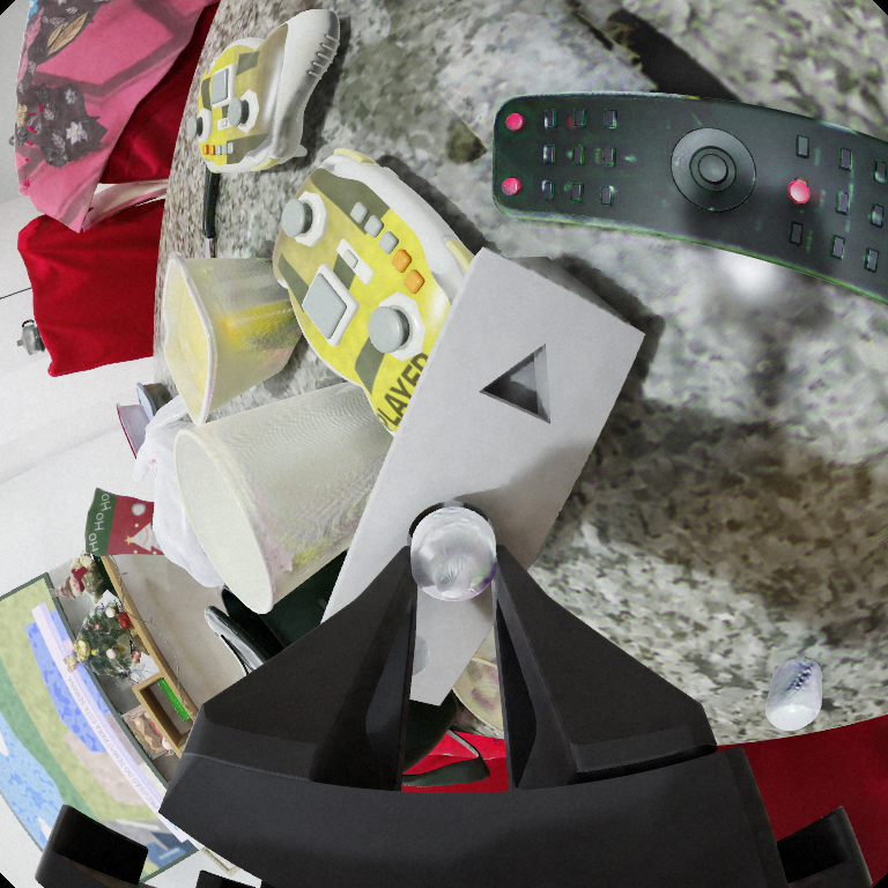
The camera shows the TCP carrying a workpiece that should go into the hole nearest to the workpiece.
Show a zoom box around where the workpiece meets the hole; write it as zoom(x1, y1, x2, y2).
zoom(360, 420, 540, 600)
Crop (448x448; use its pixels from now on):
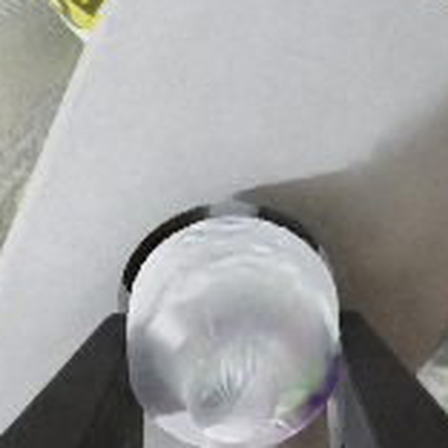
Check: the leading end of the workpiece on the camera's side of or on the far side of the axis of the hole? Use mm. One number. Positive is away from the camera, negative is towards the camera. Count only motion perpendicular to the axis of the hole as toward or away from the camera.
-3
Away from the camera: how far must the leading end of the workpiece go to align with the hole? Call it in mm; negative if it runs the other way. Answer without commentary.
+3
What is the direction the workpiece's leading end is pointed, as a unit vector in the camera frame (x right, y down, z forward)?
[0.03, -0.26, 0.96]
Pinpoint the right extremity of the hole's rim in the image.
(335, 282)
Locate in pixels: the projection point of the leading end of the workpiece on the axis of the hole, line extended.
(232, 327)
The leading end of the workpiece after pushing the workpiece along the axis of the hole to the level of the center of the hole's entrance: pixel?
(229, 281)
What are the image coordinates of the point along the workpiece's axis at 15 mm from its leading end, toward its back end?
(232, 378)
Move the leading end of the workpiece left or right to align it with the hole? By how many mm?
1 mm left
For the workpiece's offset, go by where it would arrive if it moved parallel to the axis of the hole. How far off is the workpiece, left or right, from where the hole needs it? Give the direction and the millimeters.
1 mm right
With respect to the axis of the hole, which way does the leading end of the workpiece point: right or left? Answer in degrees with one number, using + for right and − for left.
+6
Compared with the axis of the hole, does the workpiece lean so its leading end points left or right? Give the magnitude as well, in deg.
6° right
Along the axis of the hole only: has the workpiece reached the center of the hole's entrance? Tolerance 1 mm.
No
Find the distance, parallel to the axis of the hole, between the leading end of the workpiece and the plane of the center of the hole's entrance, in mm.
6 mm
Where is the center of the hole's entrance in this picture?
(227, 302)
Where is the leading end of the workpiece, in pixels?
(234, 306)
